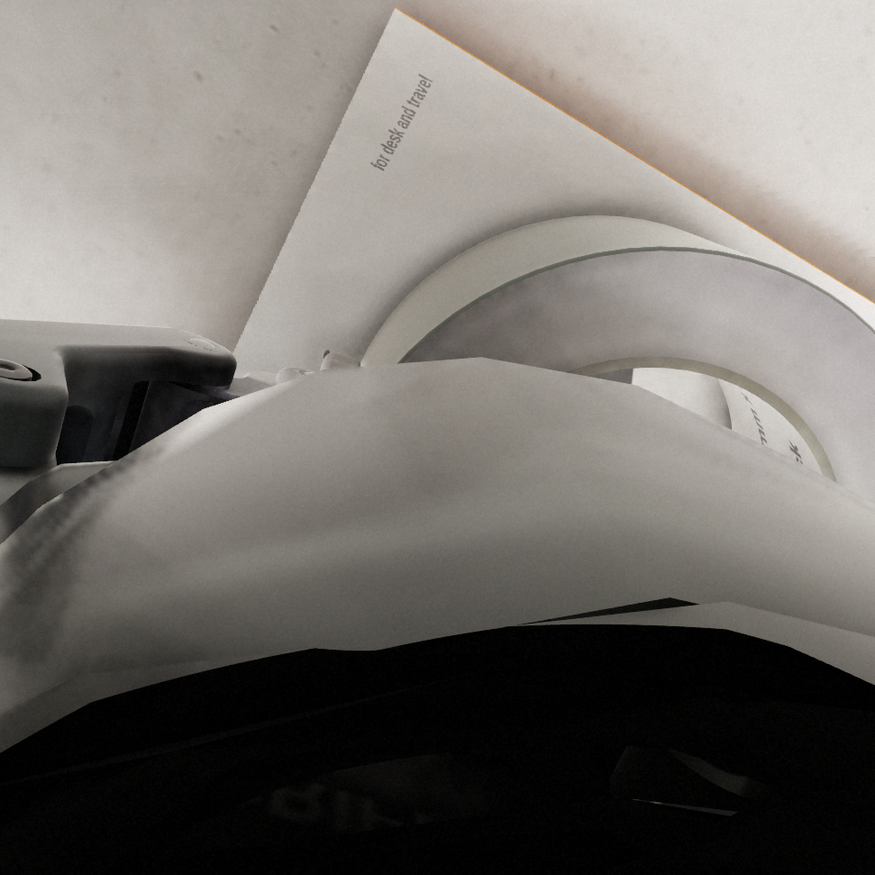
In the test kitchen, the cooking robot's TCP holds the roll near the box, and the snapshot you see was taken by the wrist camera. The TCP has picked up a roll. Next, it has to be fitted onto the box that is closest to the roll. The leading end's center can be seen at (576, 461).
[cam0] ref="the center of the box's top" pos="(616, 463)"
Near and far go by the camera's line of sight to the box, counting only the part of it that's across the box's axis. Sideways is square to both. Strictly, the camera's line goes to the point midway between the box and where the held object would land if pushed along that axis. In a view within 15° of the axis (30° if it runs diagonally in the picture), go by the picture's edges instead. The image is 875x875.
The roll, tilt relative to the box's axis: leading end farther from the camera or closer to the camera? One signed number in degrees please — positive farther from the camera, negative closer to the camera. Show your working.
Leading end at (576, 461)
10 mm back along its center line: (585, 477)
If it were straight, that would be at (585, 478)
The difference has a component of 0.7 px closer to the camera
At about 3.8 px/mm, that's 0.7 / 3.8 = 0.2 mm
Its back end leans asin(0.2 / 10) = 1° that way, so its leading end points farther from the camera
Answer: 1
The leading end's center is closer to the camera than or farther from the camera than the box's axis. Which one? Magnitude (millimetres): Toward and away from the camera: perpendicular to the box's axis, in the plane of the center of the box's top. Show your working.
Leading end at (576, 461), box at (616, 463)
Gap along the axis ≈ 3.1 mm
Pushed straight on, it lands at (574, 456)
Its miss has a component of 26.8 px closer to the camera
Scale that way ≈ 3.58 px/mm
Offset = 26.8 / 3.58 = 7.5 mm
Answer: 7.5 mm closer
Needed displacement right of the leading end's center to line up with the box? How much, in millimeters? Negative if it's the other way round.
8.0
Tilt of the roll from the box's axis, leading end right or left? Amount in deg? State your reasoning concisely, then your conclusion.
Leading end at (576, 461)
10 mm back along its center line: (585, 477)
If it were straight, that would be at (585, 478)
The difference has a component of 0.3 px left
At about 4.31 px/mm, that's 0.3 / 4.31 = 0.1 mm
Its back end leans asin(0.1 / 10) = 1° that way, so its leading end points right
Answer: 1° right
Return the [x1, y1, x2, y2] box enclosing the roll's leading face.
[339, 215, 815, 658]
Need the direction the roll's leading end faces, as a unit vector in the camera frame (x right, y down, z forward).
[-0.01, -0.38, 0.92]
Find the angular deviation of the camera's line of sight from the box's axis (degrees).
28
